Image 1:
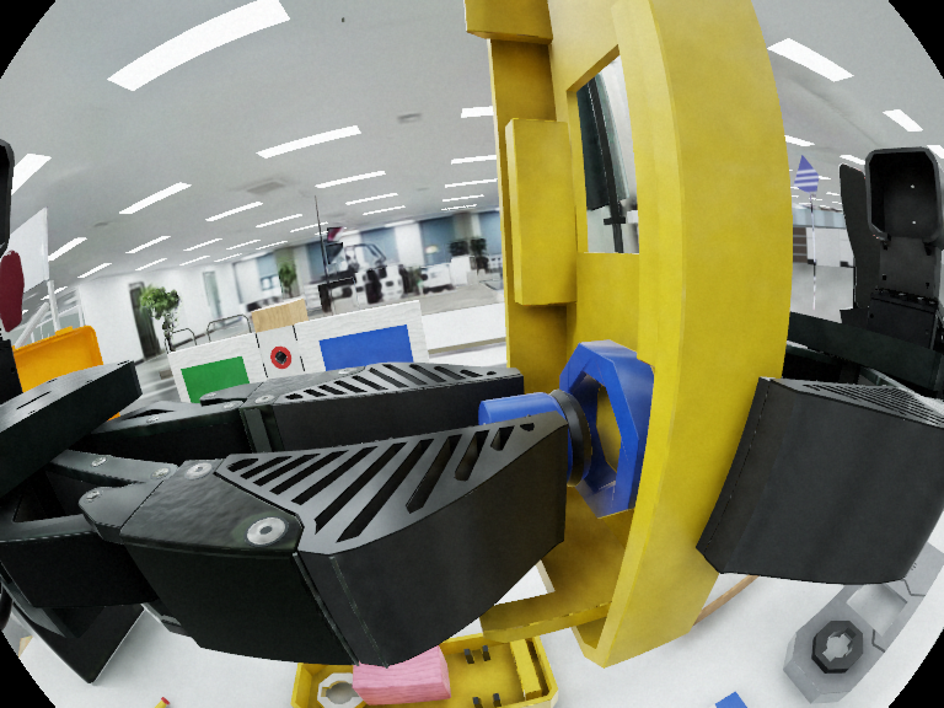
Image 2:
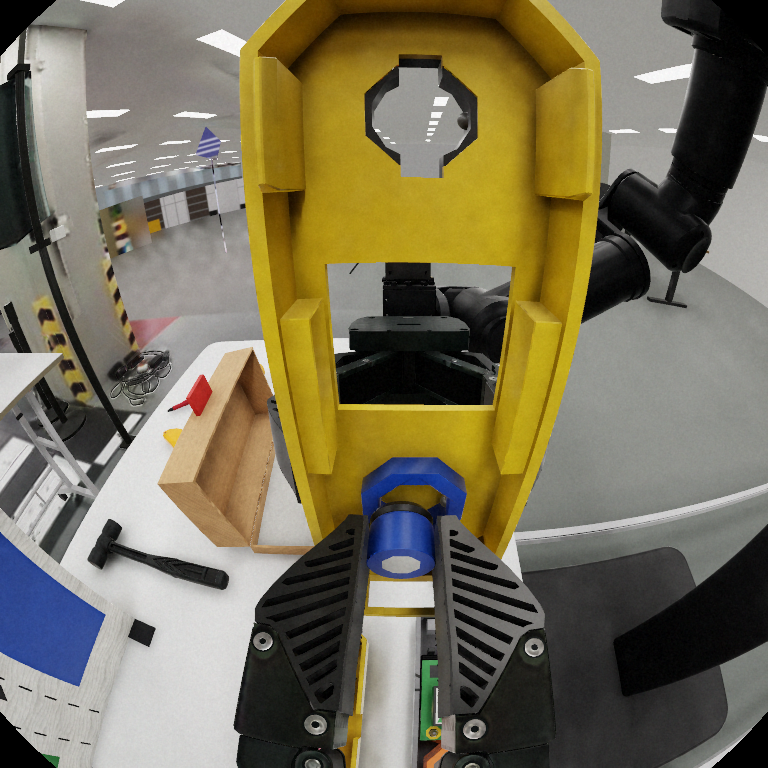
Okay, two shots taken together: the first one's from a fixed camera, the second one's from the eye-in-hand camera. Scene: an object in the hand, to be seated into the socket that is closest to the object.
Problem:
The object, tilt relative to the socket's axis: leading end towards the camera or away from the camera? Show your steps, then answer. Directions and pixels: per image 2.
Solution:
Leading end at (401, 516)
10 mm back along its center line: (401, 540)
If it were straight, that would be at (401, 540)
The difference has a component of 0.5 px away from the camera
At about 1.59 px/mm, that's 0.5 / 1.59 = 0.3 mm
Its back end leans asin(0.3 / 10) = 2° that way, so its leading end points towards the camera
Final answer: Towards

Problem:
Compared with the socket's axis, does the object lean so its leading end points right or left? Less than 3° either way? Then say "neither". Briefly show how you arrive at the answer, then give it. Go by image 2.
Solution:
Leading end at (401, 516)
10 mm back along its center line: (401, 540)
If it were straight, that would be at (401, 540)
The difference has a component of 0.2 px left
At about 3.0 px/mm, that's 0.2 / 3.0 = 0.1 mm
Its back end leans asin(0.1 / 10) = 1° that way, so its leading end points right
Final answer: neither

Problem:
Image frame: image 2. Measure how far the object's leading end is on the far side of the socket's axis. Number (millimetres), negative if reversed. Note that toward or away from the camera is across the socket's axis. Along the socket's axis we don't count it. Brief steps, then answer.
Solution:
Image 2: leading end at (401, 516), socket at (413, 508)
Image 1: leading end at (573, 436), socket at (589, 433)
Let g be the gap along the axis, d the offset away from image 2's camera, and s the offset to the right in image 2
s ≈ -4.1 mm
In image 2 it looks 2.8 mm out along the axis: 0.79 g + 0.62 d + 0.01 s = 2.8
In image 1 it looks 0.0 mm across the axis (down is positive): 0.88 d + 0.47 s = 0.0
Solving: g = 1.9 mm, d = 2.2 mm
Final answer: +2.2
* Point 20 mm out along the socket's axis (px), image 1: (498, 448)
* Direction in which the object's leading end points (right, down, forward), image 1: [0.98, -0.12, 0.13]
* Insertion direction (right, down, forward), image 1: [0.98, -0.10, 0.15]
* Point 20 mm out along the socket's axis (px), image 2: (414, 557)
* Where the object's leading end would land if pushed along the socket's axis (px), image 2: (401, 512)
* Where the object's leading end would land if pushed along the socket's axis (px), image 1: (581, 434)
